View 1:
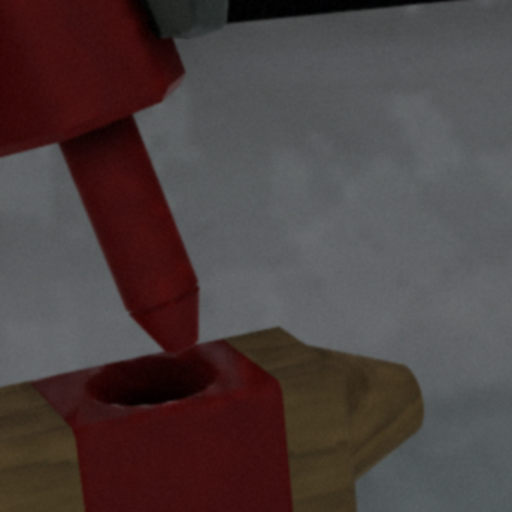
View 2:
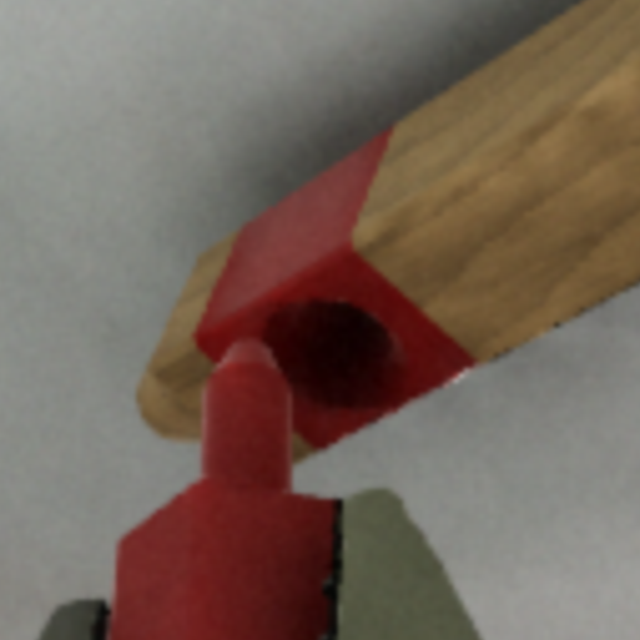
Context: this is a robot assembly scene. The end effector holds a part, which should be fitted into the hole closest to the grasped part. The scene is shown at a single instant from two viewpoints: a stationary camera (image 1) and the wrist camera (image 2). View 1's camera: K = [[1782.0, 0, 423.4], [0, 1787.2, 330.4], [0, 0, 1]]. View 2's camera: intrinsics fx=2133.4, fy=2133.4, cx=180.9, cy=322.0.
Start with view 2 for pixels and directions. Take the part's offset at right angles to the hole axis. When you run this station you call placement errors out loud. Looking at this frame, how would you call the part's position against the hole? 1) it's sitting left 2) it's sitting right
1

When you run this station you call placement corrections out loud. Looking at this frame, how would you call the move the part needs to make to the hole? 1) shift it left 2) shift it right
2

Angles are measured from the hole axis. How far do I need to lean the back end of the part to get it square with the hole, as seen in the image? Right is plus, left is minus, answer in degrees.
-15°

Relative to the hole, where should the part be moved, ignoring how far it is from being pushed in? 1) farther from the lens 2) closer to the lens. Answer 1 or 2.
1

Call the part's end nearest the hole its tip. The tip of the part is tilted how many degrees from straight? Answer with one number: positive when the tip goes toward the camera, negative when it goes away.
-7°

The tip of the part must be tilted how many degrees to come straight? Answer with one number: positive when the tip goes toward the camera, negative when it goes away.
+7°
